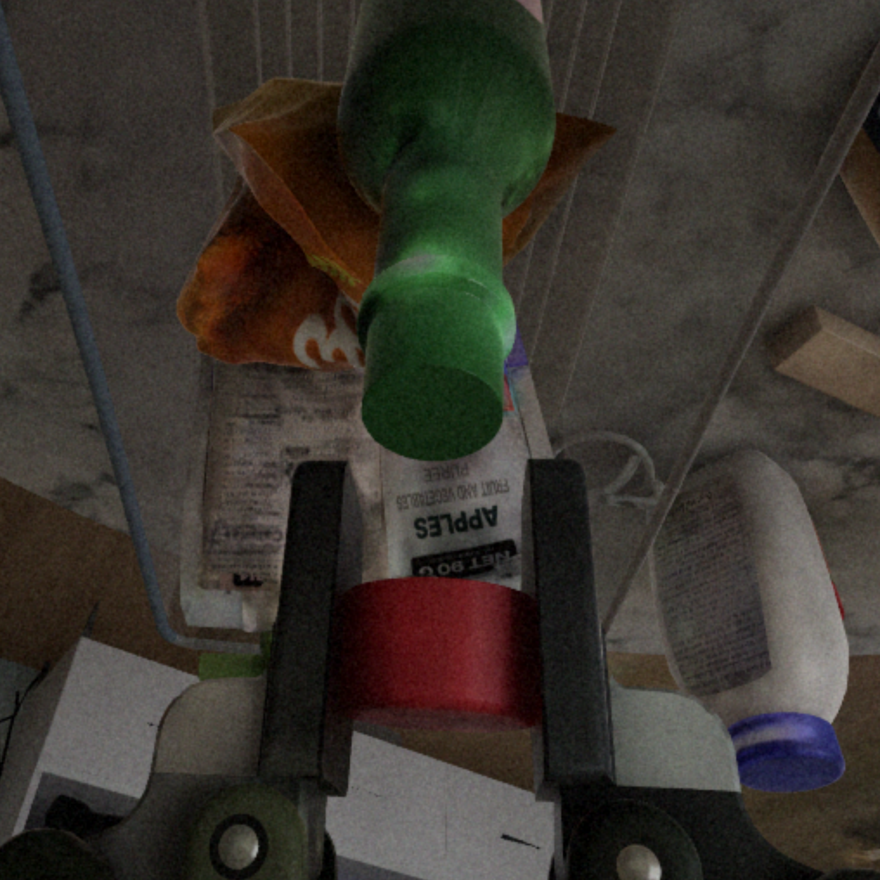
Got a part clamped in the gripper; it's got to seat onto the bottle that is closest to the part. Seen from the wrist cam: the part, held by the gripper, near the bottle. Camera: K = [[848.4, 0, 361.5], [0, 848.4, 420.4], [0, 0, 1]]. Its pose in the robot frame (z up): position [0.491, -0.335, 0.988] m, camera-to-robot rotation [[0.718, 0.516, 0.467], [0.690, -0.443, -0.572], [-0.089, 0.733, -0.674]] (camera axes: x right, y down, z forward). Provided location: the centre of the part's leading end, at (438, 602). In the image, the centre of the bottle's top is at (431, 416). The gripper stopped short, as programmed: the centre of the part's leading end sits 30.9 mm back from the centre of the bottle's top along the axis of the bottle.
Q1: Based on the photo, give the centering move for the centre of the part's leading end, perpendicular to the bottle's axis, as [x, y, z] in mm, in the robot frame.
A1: [-1.9, -0.9, 0.0]
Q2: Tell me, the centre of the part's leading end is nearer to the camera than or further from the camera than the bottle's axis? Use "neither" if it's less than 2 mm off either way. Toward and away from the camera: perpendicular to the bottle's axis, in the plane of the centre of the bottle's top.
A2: neither
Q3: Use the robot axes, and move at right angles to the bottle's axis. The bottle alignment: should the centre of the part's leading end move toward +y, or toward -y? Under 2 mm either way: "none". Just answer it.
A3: none
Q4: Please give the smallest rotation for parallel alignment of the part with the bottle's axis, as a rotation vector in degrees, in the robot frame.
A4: [-12, -13, 0]
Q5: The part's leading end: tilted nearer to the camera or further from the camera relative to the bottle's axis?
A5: Nearer
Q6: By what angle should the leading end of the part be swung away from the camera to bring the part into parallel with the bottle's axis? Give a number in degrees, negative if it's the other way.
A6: 17
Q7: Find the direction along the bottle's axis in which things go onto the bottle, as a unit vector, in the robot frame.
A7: [0.00, 0.00, -1.00]
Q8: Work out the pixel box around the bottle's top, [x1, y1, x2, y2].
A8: [360, 364, 503, 461]
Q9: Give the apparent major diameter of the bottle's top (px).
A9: 143
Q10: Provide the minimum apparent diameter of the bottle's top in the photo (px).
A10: 97
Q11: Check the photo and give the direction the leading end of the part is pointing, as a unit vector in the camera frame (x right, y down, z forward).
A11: [0.07, -0.90, 0.43]
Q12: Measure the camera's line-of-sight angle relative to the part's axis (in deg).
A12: 76
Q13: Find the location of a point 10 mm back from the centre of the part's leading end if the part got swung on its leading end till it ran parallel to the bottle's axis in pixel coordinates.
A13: (436, 677)
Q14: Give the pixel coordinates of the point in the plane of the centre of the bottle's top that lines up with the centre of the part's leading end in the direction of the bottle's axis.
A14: (444, 420)
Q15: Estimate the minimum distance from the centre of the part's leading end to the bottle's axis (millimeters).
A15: 2.1
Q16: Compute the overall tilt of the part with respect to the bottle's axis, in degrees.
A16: 17
